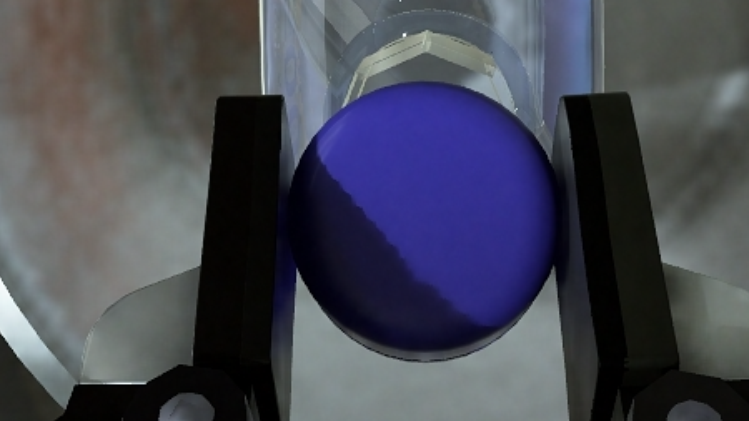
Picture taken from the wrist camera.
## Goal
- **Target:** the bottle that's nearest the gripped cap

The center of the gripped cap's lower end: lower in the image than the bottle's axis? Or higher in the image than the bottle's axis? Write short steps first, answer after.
Leading end at [424, 237], bottle at [427, 138]
Gap along the axis ≈ 11.0 mm
Pushed straight on, it lands at [425, 217]
Its miss has a component of 78.9 px down in the image
Scale that way ≈ 7.25 px/mm
Offset = 78.9 / 7.25 = 10.9 mm
Answer: lower
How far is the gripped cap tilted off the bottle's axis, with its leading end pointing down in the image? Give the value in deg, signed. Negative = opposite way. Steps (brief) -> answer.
Leading end at [424, 237]
20 mm back along its center line: [423, 212]
If it were straight, that would be at [421, 282]
The difference has a component of 66.6 px up in the image
At about 8.7 px/mm, that's 66.6 / 8.7 = 7.7 mm
Its rear end leans asin(7.7 / 20) = 23° that way, so its leading end points down in the image
Answer: 23
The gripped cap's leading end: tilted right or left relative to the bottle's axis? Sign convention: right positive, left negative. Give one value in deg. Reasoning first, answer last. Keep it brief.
Leading end at [424, 237]
20 mm back along its center line: [423, 212]
If it were straight, that would be at [421, 282]
The difference has a component of 1.3 px right
At about 9.0 px/mm, that's 1.3 / 9.0 = 0.1 mm
Its rear end leans asin(0.1 / 20) = 0° that way
Answer: 0
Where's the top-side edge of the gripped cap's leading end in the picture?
[425, 117]
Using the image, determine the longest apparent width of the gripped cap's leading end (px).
249
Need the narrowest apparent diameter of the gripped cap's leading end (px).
244
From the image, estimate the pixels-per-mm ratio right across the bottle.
7.5
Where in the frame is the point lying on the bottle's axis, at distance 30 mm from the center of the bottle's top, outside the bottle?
[423, 185]
